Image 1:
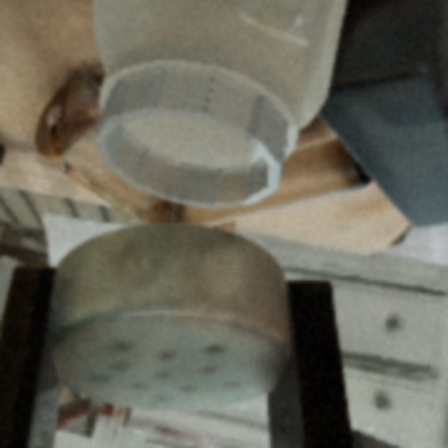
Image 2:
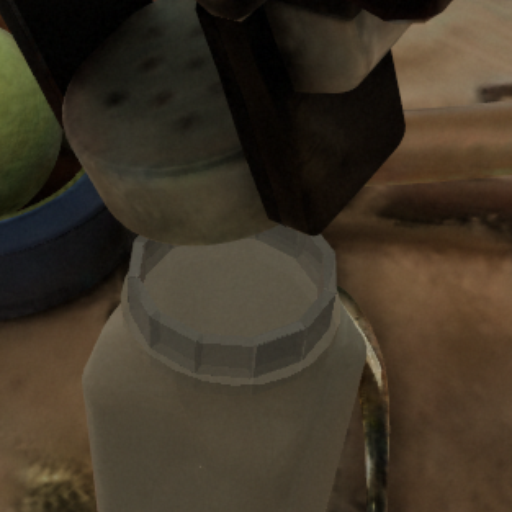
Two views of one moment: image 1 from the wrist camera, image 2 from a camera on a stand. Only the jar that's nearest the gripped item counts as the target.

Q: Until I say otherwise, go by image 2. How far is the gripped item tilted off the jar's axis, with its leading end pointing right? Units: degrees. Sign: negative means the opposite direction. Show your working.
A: Leading end at x=227, y=145
10 mm back along its center line: x=206, y=97
If it were straight, that would be at x=230, y=91
The difference has a component of 23.1 px left
At about 7.01 px/mm, that's 23.1 / 7.01 = 3.3 mm
Its back end leans asin(3.3 / 10) = 19° that way, so its leading end points right
Answer: 19
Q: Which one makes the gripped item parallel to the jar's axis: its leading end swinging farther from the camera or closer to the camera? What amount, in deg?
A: 5 degrees closer
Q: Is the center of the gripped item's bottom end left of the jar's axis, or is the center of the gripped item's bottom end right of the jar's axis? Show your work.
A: Leading end at x=227, y=145, jar at x=232, y=265
Gap along the axis ≈ 24.7 mm
Pushed straight on, it lands at x=220, y=259
Its miss has a component of 12.2 px left
Scale that way ≈ 5.96 px/mm
Offset = 12.2 / 5.96 = 2.0 mm
Answer: Left
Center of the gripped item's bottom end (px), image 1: x=166, y=290
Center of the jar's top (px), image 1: x=185, y=165
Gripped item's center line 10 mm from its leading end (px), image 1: x=165, y=340
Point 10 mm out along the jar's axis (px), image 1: x=173, y=213
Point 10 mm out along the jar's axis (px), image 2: x=235, y=222
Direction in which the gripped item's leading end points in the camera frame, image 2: [0.39, 0.57, 0.73]
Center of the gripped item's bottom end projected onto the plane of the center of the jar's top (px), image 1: x=197, y=166
